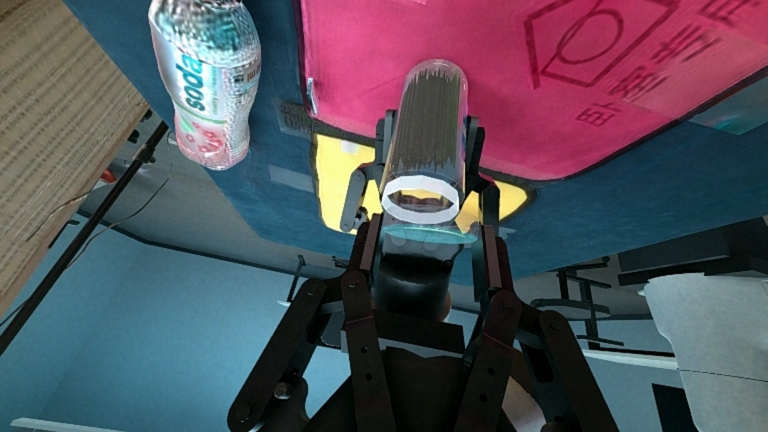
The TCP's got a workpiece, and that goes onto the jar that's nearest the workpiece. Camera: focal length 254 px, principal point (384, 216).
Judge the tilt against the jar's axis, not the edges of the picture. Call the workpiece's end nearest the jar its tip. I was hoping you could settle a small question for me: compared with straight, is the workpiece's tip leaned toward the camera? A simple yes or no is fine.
Yes
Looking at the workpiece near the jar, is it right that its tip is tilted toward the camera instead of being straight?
Yes
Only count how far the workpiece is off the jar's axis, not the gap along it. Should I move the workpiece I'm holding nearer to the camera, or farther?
I should move it farther.
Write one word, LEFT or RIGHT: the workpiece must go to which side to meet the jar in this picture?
LEFT
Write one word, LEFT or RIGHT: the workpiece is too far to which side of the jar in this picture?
RIGHT
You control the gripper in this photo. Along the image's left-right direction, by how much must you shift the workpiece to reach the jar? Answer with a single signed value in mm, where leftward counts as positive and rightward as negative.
+7.4 mm
